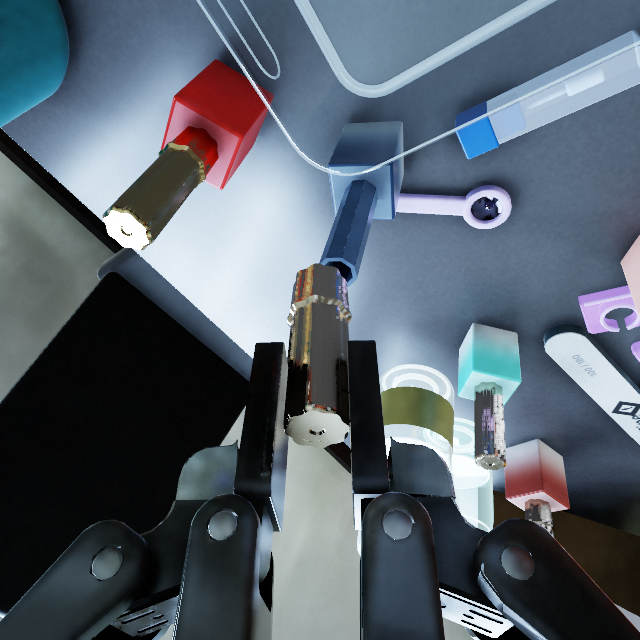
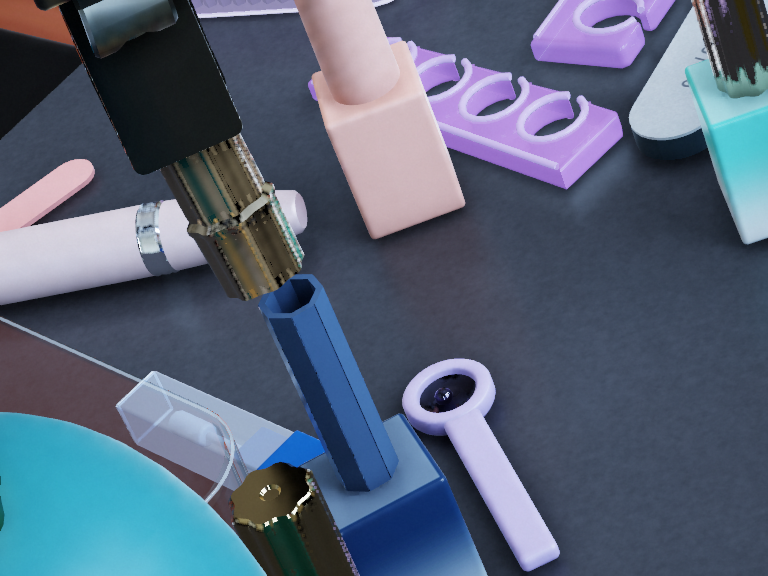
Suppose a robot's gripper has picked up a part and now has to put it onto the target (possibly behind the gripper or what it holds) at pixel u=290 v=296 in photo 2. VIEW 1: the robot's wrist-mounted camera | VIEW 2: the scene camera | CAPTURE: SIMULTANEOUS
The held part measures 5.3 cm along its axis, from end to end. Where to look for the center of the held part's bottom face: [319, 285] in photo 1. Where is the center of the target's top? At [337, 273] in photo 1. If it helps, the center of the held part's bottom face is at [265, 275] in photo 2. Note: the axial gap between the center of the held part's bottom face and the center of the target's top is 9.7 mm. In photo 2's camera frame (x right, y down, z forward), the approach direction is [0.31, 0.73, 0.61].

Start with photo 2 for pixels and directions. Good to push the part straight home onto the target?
Not yet. Tilt the part's tail end 3° right and 12° to the near side, pivoting on its leading end. Shift the part 2.7 mm right and 3.5 mm to the far side. Then slide it straight on.
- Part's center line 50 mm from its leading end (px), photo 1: [317, 418]
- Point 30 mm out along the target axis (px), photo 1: [316, 340]
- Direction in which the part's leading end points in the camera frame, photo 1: [0.01, -0.68, 0.74]
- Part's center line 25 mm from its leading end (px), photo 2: [208, 168]
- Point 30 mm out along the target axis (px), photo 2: [238, 180]
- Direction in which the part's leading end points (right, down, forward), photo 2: [0.41, 0.80, 0.43]
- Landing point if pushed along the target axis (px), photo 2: [282, 311]
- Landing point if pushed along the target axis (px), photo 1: [326, 265]
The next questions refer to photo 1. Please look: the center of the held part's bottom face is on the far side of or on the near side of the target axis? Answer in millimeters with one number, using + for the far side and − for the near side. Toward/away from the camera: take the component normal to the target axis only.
-1.6
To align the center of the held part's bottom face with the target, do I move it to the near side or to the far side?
Far side
